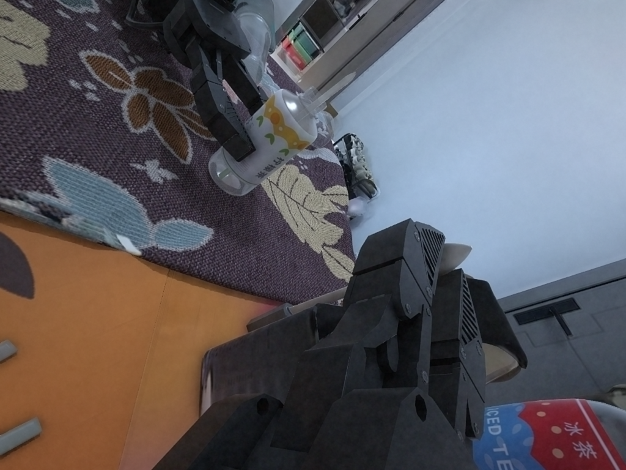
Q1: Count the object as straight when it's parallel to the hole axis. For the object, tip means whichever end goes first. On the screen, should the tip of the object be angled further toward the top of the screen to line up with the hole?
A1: No

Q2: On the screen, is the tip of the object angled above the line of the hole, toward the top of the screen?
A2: Yes

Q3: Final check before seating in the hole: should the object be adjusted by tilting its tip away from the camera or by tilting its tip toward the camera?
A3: It should be adjusted by tilting its tip 4° toward the camera.

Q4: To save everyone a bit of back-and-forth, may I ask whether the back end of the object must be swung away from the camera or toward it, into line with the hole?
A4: Away

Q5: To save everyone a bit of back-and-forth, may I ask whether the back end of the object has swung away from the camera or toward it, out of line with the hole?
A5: Toward

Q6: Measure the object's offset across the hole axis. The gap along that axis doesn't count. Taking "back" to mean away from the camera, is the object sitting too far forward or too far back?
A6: too far forward

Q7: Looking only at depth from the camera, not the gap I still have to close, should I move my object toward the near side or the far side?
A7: Toward the far side.
